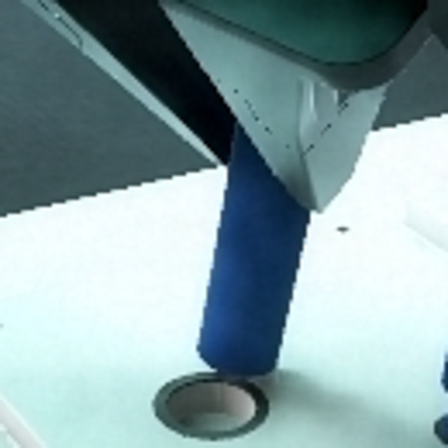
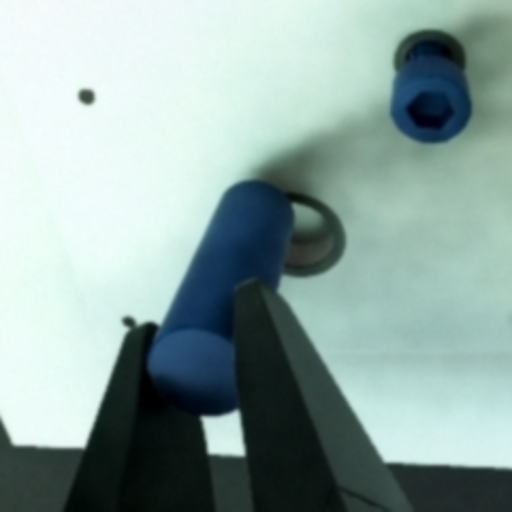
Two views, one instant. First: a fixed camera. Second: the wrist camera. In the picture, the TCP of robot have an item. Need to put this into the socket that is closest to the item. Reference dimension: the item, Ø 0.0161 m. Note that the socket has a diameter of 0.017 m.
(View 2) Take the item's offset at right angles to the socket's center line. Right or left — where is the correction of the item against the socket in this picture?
Right
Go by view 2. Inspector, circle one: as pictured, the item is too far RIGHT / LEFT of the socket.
Left
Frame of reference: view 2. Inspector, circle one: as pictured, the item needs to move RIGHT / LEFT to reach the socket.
Right
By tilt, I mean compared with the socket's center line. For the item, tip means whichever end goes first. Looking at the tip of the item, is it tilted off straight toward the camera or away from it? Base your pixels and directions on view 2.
Away
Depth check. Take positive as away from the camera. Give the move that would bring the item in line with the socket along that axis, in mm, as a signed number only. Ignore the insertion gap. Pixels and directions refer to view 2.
+6.5
